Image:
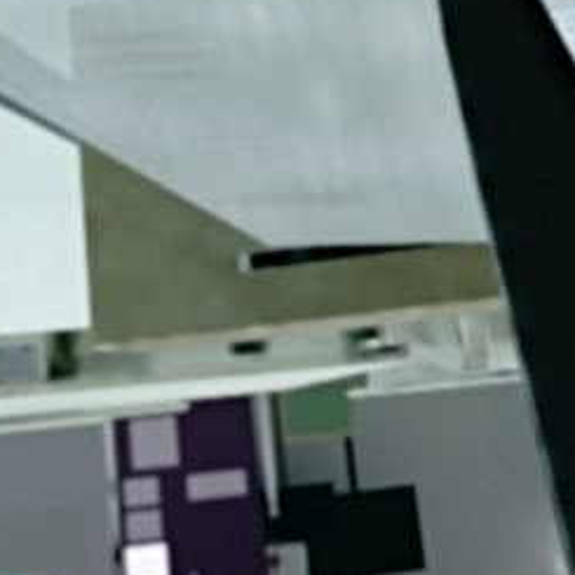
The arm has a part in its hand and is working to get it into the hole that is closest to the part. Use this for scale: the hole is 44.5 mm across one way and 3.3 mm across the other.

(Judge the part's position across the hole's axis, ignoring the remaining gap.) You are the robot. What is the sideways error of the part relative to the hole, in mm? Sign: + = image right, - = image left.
+4.3 mm
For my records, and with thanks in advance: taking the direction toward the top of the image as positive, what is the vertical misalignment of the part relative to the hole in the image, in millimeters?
+1.3 mm
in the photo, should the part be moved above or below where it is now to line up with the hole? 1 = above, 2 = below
2
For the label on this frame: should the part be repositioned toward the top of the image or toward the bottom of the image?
Bottom
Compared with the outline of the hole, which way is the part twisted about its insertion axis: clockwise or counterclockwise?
It's twisted clockwise.
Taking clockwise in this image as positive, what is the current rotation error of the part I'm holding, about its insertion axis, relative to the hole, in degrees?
+6.2°
